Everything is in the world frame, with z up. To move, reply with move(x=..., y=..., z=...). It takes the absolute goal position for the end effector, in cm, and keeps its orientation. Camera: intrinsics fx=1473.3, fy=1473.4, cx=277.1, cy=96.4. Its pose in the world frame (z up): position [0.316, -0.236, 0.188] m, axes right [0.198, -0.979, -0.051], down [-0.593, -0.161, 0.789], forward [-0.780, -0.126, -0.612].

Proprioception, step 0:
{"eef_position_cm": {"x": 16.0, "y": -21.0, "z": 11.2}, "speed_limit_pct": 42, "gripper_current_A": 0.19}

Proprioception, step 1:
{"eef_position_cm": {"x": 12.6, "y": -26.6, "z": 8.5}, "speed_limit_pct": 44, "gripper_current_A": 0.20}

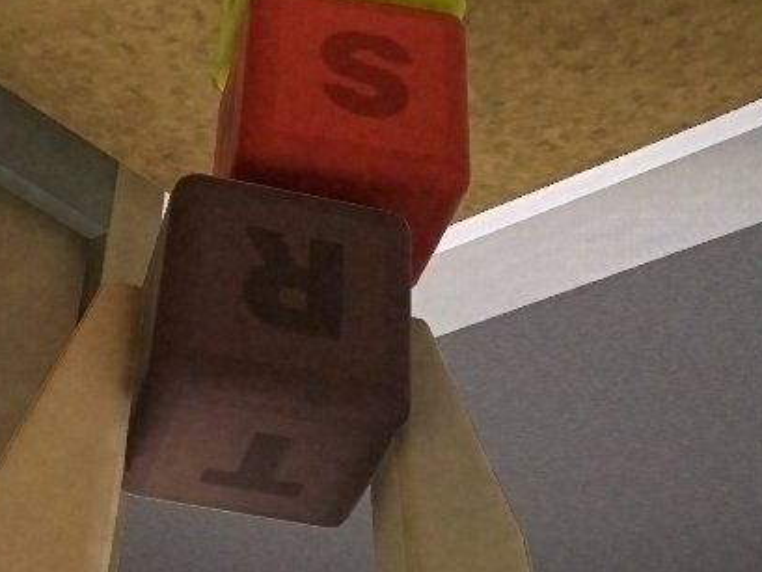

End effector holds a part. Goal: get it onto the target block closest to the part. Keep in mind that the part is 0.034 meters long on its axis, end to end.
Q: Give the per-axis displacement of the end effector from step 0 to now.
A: {"x": -3.4, "y": -5.6, "z": -2.7}
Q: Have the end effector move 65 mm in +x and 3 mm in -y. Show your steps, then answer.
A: Now at {"x": 12.6, "y": -26.6, "z": 8.5}
Move by {"x": 6.5, "y": -0.3, "z": 0.0}
x: 12.6 + 6.5 = 19.1
y: -26.6 - 0.3 = -26.9
z: 8.5 + 0.0 = 8.5
So: move(x=19.1, y=-26.9, z=8.5)
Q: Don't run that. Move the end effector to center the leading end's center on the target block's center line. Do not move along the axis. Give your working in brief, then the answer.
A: Now at {"x": 12.6, "y": -26.6, "z": 8.5}
Move by {"x": 0.1, "y": -0.9, "z": 0.0}
x: 12.6 + 0.1 = 12.7
y: -26.6 - 0.9 = -27.5
z: 8.5 + 0.0 = 8.5
So: move(x=12.7, y=-27.5, z=8.5)
